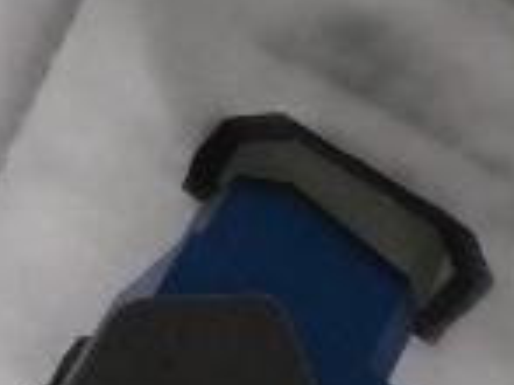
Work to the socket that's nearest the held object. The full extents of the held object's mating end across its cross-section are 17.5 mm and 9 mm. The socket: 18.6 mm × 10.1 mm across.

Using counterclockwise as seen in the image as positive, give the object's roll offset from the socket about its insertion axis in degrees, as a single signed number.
-9.8
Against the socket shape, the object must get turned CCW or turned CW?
CCW
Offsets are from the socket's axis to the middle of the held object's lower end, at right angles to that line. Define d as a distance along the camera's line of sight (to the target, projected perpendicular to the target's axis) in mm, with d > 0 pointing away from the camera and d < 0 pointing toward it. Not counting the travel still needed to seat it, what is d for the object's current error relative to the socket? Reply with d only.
2.6
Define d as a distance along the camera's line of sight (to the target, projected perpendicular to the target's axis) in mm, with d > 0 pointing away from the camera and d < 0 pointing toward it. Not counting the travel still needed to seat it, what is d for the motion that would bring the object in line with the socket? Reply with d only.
-2.6
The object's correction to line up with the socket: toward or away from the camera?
Toward
